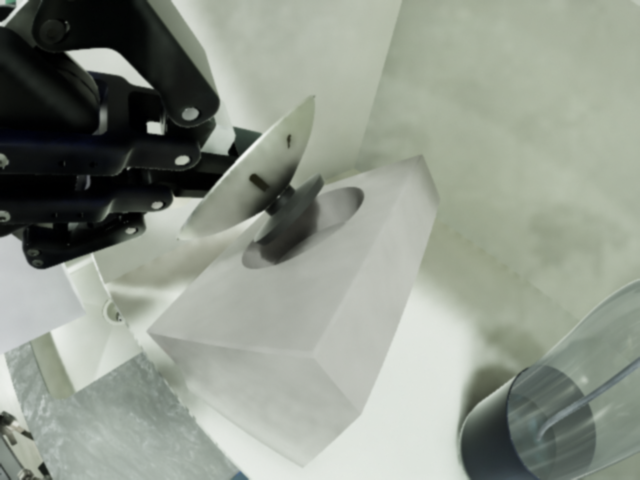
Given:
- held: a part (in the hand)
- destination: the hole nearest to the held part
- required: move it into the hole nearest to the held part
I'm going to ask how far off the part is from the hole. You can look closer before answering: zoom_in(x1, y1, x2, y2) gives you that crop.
zoom_in(210, 110, 420, 320)
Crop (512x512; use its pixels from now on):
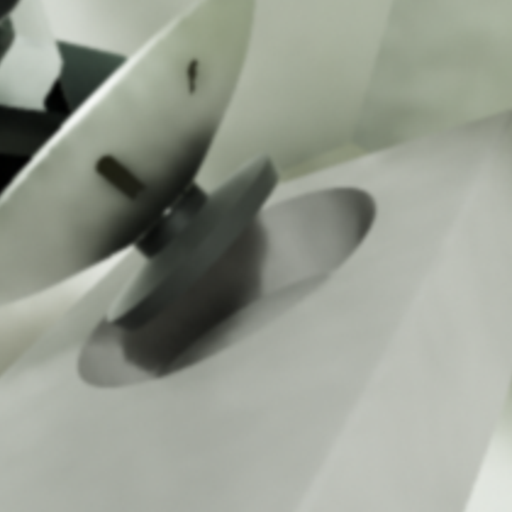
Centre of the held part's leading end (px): [200, 249]
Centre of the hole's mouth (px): [220, 277]
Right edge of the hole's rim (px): [365, 191]
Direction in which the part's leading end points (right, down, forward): [0.70, 0.66, 0.27]
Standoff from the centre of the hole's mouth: 6.9 mm
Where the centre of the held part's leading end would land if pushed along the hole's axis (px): [219, 280]

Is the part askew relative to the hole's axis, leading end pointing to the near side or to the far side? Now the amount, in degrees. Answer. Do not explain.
6° to the near side

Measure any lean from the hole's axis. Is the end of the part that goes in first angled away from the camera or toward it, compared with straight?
toward

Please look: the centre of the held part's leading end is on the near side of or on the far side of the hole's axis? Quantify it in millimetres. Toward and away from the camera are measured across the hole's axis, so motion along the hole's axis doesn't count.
0.9 mm to the near side
